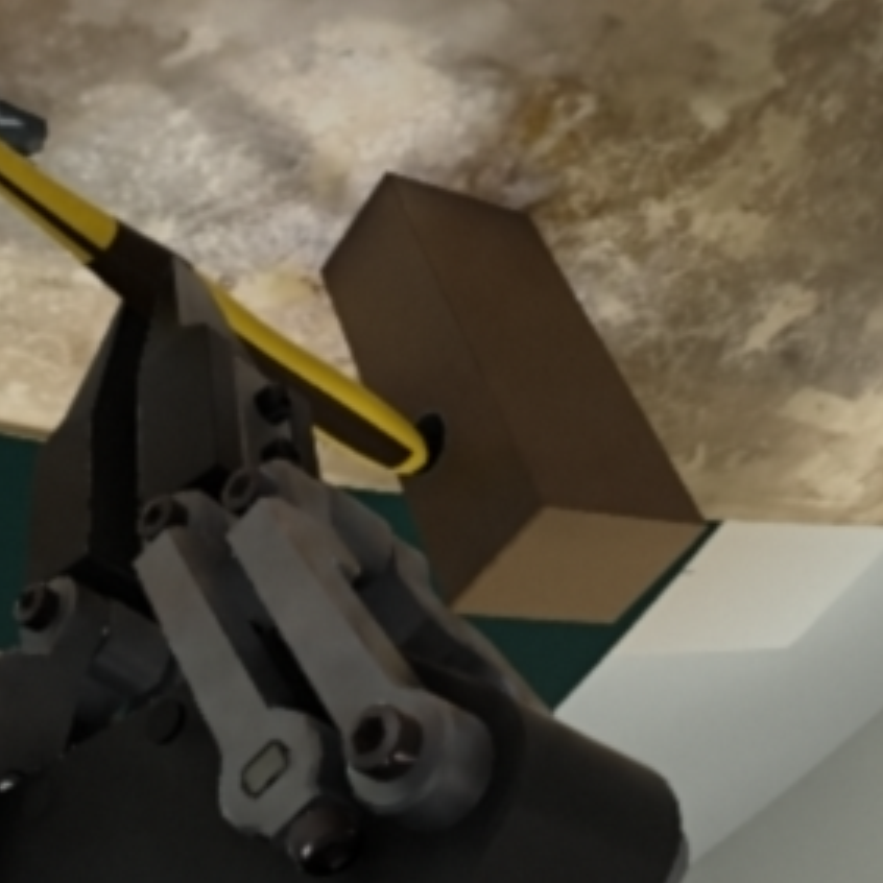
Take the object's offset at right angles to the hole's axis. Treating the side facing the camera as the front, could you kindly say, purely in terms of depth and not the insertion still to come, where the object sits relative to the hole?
In front of it

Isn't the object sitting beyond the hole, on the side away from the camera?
No

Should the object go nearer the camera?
No

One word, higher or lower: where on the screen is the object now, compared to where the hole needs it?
lower

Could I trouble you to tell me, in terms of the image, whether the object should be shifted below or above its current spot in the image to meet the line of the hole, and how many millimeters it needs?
Above, 3.7 mm

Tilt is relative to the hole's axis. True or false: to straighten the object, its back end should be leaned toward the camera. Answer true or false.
false

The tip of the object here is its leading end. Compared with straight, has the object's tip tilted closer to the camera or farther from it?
Farther from the camera.

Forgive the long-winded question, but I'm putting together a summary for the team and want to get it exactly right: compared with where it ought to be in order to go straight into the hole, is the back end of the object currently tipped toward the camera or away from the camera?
Toward

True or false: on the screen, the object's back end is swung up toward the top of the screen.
True
